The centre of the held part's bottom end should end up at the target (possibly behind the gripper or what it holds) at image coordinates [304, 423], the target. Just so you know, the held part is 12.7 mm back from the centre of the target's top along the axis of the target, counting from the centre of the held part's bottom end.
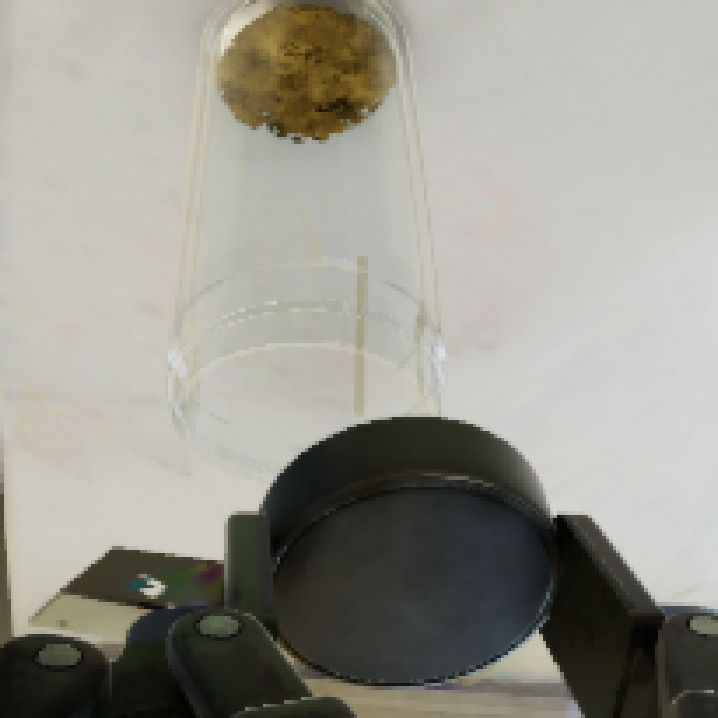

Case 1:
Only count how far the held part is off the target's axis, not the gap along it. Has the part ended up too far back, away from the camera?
Yes
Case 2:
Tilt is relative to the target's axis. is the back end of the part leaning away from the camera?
no
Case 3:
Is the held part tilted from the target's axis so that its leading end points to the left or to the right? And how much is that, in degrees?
5° left
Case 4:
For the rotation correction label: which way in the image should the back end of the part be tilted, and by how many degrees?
Left, 5°
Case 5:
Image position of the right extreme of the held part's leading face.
[546, 525]
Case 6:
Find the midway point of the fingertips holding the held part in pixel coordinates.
[405, 559]
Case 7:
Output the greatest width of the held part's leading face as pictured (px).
294
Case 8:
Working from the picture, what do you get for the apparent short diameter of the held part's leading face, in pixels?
214
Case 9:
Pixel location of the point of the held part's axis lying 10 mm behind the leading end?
[409, 575]
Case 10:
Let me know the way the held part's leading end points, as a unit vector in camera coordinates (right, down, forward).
[0.01, -0.65, 0.76]
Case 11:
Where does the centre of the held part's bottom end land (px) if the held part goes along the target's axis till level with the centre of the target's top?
[401, 469]
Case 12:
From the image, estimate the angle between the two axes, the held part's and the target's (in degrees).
20
